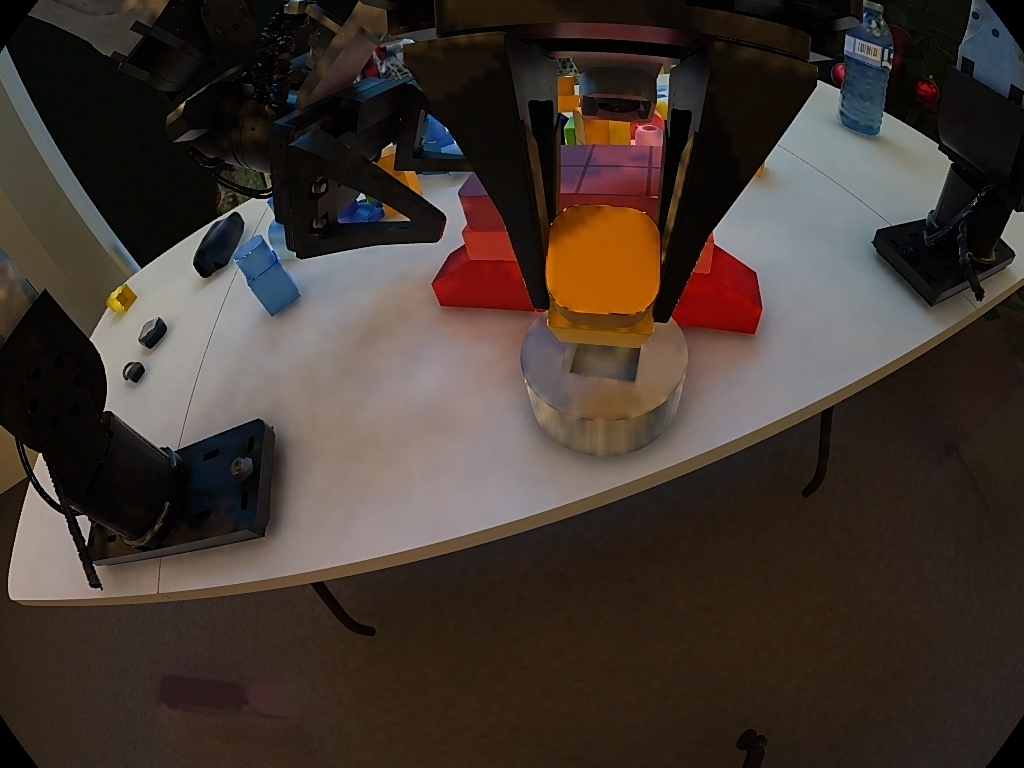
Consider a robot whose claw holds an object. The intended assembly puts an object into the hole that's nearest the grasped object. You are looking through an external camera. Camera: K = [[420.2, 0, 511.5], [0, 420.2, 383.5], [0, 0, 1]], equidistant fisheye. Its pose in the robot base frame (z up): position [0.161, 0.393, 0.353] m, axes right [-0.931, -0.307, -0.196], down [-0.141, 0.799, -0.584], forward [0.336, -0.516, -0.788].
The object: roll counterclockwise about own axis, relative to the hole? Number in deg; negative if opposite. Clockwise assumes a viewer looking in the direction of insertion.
6

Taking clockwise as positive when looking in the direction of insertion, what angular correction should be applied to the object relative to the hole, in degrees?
6°

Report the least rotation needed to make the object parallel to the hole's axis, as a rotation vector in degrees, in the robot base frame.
[34, 8, 0]

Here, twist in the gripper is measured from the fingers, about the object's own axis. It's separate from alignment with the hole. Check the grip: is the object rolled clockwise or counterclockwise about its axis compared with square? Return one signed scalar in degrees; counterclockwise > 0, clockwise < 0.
2

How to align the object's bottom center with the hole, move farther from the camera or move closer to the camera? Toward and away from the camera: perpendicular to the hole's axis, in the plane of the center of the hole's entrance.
Farther

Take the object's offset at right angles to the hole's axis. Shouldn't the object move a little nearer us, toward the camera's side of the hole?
No

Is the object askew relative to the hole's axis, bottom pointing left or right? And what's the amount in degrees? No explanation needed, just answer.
Left, 1°

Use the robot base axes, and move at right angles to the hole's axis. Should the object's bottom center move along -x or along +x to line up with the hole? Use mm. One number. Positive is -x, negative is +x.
-0.8

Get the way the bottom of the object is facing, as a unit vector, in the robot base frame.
[0.14, -0.56, -0.82]

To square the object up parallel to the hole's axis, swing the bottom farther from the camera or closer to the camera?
Closer
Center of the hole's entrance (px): [603, 347]
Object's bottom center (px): [602, 304]
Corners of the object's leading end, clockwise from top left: [564, 262], [644, 268], [640, 348], [558, 341]
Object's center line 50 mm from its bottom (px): [603, 266]
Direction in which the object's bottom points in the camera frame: [0.20, 0.01, 0.98]
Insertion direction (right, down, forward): [0.20, 0.58, 0.79]

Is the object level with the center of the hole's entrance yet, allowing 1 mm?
No
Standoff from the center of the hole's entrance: 27.6 mm
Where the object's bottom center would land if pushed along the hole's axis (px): [604, 351]
